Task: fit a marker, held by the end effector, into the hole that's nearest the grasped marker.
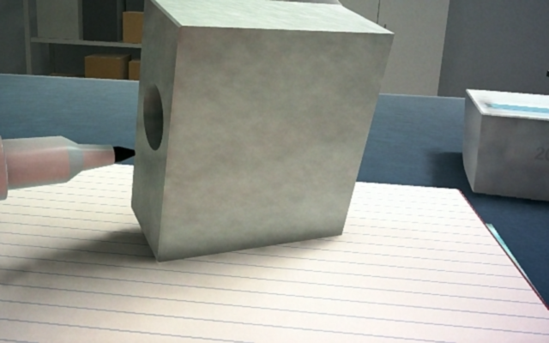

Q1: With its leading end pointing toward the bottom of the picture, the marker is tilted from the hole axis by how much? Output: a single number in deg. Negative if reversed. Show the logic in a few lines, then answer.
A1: Leading end at (134, 152)
20 mm back along its center line: (55, 160)
If it were straight, that would be at (53, 157)
The difference has a component of 2.4 px toward the bottom of the picture
At about 4.07 px/mm, that's 2.4 / 4.07 = 0.6 mm
Its tail end leans asin(0.6 / 20) = 2° that way, so its leading end points toward the top of the picture
Final answer: -2

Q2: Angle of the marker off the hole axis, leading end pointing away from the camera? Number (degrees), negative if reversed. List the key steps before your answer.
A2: Leading end at (134, 152)
20 mm back along its center line: (55, 160)
If it were straight, that would be at (53, 157)
The difference has a component of 0.8 px nearer to the camera
At about 0.58 px/mm, that's 0.8 / 0.58 = 1.4 mm
Its tail end leans asin(1.4 / 20) = 4° that way, so its leading end points further from the camera
Final answer: 4

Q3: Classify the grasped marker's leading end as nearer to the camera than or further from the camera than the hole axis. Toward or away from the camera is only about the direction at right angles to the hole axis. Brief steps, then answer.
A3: Leading end at (134, 152), hole at (152, 116)
Gap along the axis ≈ 6.3 mm
Pushed straight in, it lands at (157, 151)
Its miss has a component of 2.5 px nearer to the camera
Scale that way ≈ 1.08 px/mm
Offset = 2.5 / 1.08 = 2.3 mm
Final answer: nearer
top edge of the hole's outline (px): (150, 81)
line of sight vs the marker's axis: 72°
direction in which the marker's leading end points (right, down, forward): [0.85, -0.11, 0.52]
